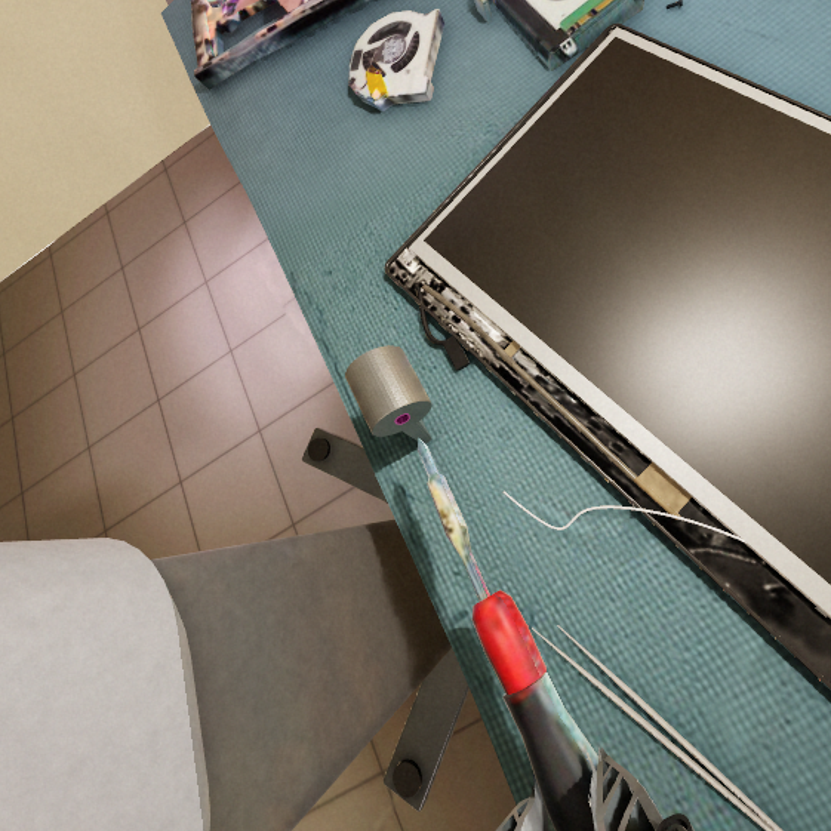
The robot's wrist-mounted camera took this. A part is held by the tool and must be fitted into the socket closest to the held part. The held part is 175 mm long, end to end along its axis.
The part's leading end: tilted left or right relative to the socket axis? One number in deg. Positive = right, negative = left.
0

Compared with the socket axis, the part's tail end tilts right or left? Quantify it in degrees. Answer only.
0 degrees

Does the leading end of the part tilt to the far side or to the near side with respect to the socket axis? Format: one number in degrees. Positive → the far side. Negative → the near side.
5

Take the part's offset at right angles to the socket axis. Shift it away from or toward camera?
Toward

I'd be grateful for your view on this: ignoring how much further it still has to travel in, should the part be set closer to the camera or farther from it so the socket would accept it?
closer
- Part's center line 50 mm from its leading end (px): (468, 539)
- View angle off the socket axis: 70 degrees
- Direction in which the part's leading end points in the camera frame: [-0.47, -0.78, 0.42]
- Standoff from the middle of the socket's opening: 1.1 cm
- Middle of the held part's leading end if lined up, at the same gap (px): (412, 439)
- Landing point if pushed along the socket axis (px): (408, 419)
